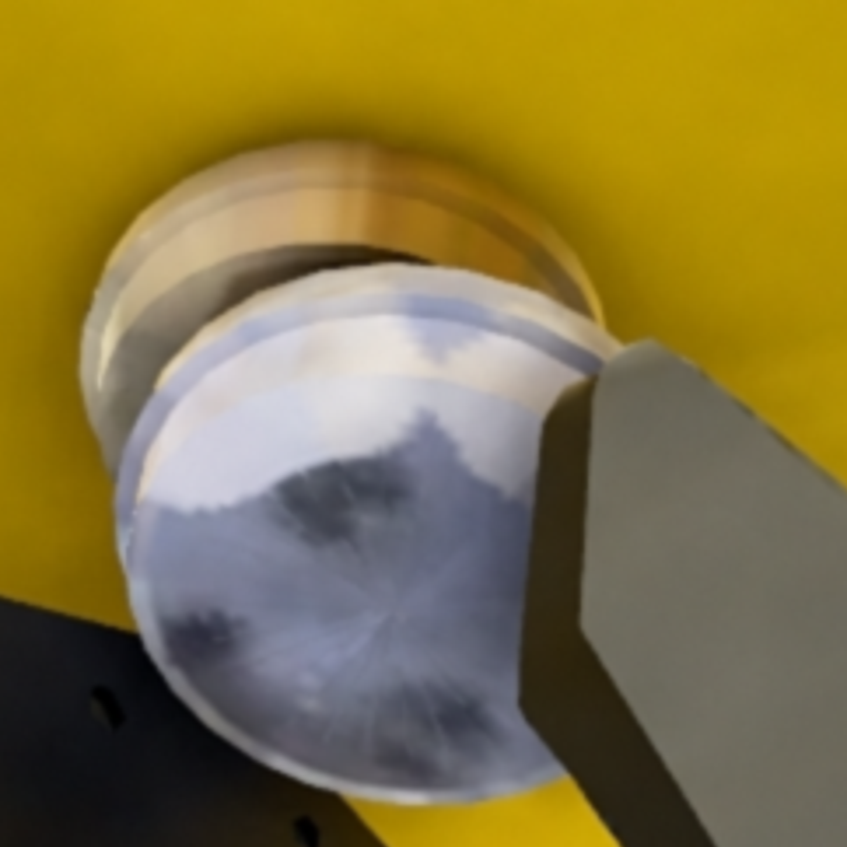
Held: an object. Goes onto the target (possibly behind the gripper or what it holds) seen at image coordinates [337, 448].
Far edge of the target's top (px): [326, 614]
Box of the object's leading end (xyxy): [134, 257, 710, 727]
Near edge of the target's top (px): [350, 242]
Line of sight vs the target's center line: 42°
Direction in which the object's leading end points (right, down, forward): [0.16, -0.57, 0.80]
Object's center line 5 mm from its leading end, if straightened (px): [409, 600]
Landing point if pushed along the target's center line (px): [417, 449]
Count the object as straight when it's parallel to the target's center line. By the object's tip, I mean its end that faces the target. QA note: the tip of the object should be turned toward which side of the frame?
Left
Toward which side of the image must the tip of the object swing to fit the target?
Left
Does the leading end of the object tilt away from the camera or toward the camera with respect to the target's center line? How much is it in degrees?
Away, 7°
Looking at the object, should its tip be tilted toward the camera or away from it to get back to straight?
toward
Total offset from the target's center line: 3.8 mm
